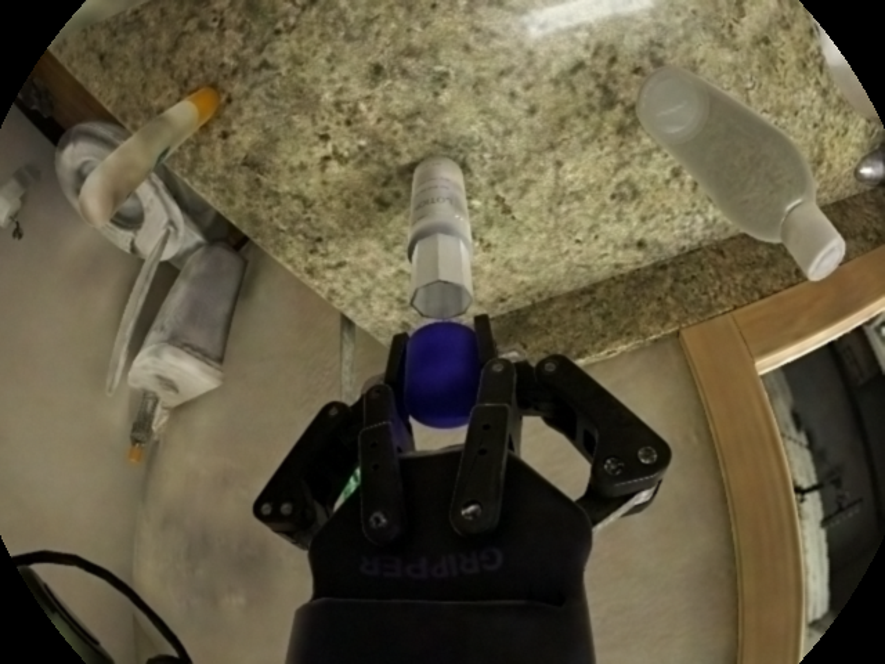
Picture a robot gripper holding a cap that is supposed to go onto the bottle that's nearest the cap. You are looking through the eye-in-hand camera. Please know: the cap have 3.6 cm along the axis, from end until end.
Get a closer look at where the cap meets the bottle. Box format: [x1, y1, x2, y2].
[290, 190, 550, 450]
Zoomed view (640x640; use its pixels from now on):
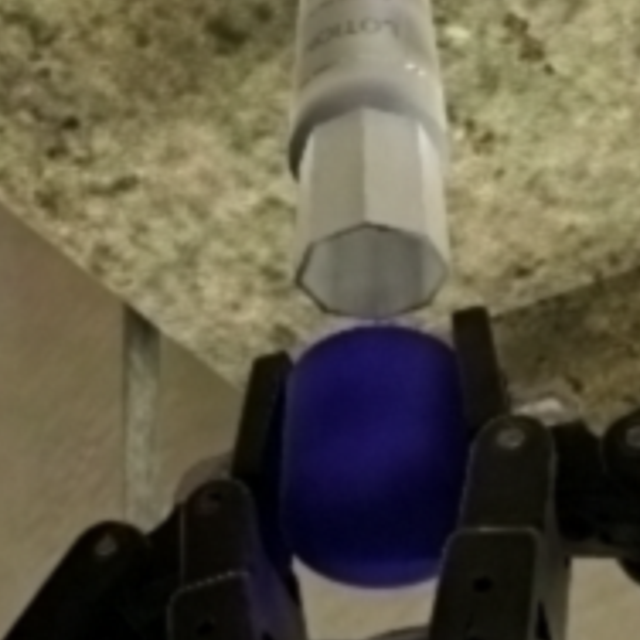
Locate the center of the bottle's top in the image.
(371, 276)
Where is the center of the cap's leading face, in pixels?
(379, 394)
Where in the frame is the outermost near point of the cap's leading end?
(376, 324)
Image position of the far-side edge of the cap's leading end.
(381, 454)
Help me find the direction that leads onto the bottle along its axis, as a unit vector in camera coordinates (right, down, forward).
[-0.03, -0.83, 0.56]
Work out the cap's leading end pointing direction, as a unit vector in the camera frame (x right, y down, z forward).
[-0.02, -0.68, 0.73]
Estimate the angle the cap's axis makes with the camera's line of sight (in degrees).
46
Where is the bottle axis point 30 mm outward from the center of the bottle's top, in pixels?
(376, 412)
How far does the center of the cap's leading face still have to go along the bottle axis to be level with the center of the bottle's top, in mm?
17.5 mm
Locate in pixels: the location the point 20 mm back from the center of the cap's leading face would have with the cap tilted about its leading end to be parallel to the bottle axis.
(382, 488)
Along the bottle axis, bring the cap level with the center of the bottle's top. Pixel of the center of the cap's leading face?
(376, 322)
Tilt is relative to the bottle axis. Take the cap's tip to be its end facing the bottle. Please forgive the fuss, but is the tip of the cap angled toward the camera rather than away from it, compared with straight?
No
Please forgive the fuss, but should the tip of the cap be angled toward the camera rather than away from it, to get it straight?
Yes
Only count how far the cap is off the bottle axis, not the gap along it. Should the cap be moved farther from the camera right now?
No
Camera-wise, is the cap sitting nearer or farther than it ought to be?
farther
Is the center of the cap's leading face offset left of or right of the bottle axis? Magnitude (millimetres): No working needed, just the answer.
0.5 mm right
